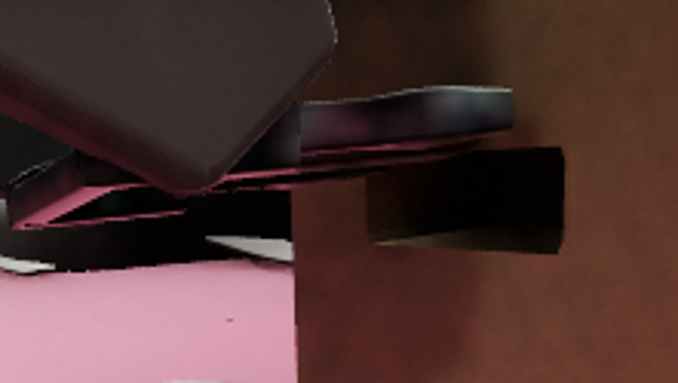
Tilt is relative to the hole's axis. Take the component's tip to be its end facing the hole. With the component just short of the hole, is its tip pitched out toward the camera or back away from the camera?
Out toward the camera
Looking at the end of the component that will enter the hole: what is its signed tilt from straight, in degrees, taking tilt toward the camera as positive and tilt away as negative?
2°
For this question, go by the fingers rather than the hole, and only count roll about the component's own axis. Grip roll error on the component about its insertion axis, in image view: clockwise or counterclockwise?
counterclockwise
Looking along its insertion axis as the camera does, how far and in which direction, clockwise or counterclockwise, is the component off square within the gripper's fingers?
It's 2° counterclockwise off square in the fingers.
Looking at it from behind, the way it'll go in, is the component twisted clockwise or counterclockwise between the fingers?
counterclockwise
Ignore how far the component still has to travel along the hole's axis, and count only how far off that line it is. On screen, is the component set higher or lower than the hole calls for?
higher
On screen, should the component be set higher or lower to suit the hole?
lower
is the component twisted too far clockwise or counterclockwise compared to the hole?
counterclockwise
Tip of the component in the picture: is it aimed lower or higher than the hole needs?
lower
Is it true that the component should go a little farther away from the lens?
Yes
